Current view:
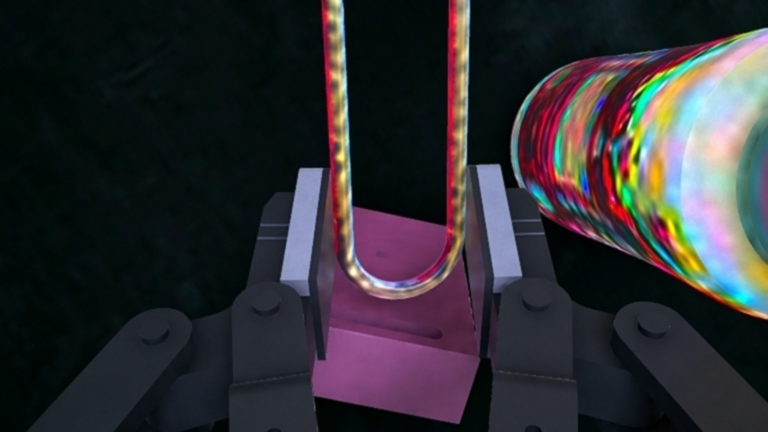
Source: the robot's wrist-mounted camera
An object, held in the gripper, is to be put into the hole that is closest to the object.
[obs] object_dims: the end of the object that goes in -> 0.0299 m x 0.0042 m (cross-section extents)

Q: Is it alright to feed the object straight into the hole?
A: No. Swing the object's tail end 16° right and 3° farther from the camera, pivoting on its leading end. Twist it 13° clockwise, as seen from its tail end. Move the object 4 mm left and 3 mm farther from the camera. Then push it straight in.
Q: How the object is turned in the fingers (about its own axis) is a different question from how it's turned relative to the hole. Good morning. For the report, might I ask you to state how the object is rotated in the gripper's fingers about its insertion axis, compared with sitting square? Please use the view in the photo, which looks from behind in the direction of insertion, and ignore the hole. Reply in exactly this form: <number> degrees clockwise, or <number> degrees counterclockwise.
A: 13 degrees counterclockwise
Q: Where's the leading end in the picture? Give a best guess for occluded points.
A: [403, 297]
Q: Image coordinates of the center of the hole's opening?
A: [380, 322]
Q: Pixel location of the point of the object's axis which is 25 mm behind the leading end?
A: [398, 198]
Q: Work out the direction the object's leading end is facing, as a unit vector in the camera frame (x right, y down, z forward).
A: [0.05, 0.91, 0.41]
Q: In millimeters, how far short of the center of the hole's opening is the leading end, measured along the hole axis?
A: 10 mm
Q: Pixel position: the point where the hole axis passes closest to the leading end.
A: [388, 287]
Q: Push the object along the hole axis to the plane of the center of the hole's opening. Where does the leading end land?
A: [394, 332]
